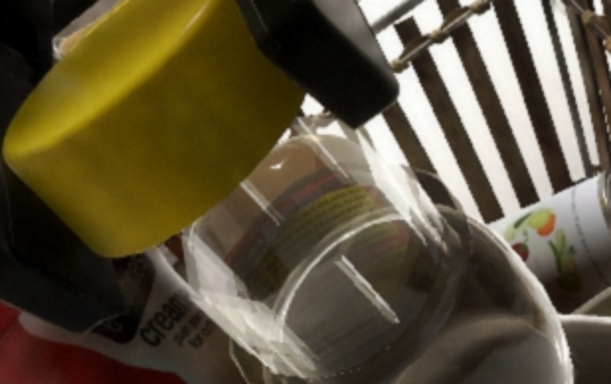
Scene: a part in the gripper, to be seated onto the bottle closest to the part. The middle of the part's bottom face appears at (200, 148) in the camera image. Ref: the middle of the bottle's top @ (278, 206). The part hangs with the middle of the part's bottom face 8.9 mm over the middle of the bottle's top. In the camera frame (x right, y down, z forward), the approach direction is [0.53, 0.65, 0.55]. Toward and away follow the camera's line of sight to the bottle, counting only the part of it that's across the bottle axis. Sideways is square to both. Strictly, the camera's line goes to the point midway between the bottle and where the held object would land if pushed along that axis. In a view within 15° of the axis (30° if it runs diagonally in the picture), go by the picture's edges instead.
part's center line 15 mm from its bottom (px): (116, 58)
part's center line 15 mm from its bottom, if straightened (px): (122, 67)
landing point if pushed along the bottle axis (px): (242, 192)

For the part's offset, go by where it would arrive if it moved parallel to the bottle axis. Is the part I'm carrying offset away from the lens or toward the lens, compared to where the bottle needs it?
It's offset away from the lens.

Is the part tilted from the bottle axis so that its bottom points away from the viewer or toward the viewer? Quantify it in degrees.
toward, 14 degrees

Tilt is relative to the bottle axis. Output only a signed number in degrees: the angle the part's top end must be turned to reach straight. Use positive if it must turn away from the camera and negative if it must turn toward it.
-14
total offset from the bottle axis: 7.3 mm
